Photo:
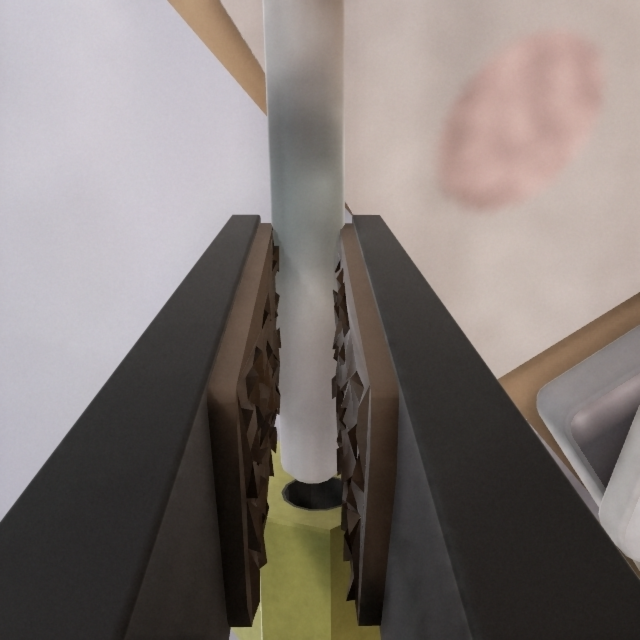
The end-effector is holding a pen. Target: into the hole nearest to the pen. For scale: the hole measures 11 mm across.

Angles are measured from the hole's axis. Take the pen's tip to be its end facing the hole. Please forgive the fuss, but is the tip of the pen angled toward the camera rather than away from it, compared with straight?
No
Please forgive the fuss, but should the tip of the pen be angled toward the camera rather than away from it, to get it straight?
Yes
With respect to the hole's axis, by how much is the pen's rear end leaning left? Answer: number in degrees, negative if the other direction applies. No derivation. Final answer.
0
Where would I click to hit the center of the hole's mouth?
(318, 491)
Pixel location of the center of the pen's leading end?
(313, 472)
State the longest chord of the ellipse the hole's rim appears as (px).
66
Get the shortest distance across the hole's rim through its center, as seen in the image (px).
32
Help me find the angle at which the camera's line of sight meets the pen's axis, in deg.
57
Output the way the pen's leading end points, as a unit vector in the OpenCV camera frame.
[0.01, 0.96, 0.29]
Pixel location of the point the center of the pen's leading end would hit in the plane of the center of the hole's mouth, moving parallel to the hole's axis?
(313, 492)
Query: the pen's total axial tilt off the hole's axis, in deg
7
